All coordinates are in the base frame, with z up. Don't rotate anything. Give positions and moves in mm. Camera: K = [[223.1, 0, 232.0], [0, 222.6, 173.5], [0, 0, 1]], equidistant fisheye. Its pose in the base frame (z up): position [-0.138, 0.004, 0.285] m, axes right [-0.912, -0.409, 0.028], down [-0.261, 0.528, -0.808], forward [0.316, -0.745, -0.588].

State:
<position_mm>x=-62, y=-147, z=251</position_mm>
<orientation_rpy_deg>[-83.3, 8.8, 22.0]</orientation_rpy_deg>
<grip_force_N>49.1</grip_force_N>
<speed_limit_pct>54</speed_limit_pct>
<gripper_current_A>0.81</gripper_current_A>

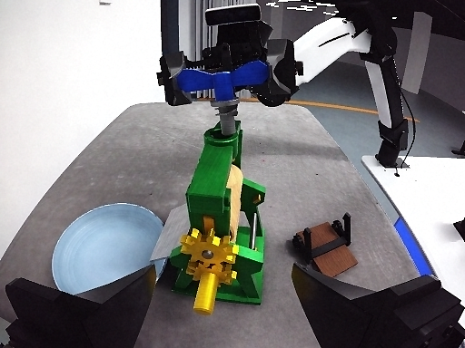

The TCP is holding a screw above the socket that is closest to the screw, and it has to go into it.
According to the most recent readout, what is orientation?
[-83.3, 8.8, 22.0]

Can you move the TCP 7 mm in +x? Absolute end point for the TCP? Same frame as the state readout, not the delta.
x=-55, y=-147, z=251
